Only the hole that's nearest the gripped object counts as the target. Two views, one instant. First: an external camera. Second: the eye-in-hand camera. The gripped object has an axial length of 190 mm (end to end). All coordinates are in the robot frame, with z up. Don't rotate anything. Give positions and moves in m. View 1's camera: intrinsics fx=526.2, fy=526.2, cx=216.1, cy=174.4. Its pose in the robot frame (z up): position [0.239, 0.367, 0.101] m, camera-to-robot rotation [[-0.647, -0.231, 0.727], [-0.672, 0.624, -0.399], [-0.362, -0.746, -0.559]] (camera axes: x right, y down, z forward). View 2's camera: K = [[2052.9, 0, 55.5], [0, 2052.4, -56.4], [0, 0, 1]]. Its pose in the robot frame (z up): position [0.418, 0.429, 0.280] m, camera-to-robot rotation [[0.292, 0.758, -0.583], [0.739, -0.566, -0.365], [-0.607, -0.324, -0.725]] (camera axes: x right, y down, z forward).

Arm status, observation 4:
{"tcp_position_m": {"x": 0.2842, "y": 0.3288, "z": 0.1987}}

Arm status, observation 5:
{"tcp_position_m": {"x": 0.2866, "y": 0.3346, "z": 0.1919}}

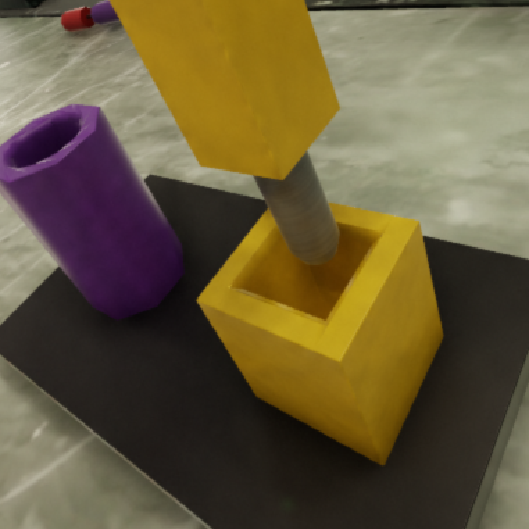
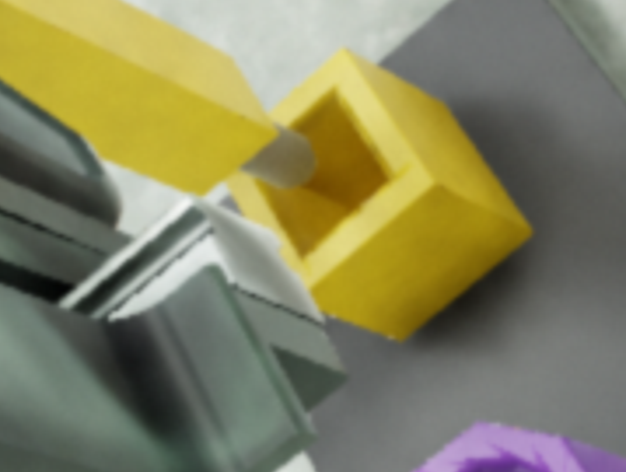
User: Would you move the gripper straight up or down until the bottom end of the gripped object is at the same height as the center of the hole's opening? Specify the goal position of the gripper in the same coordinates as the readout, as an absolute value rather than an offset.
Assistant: {"x": 0.2866, "y": 0.3346, "z": 0.1907}

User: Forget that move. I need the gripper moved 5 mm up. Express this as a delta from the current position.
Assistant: {"x": 0.0000, "y": 0.0000, "z": 0.0050}
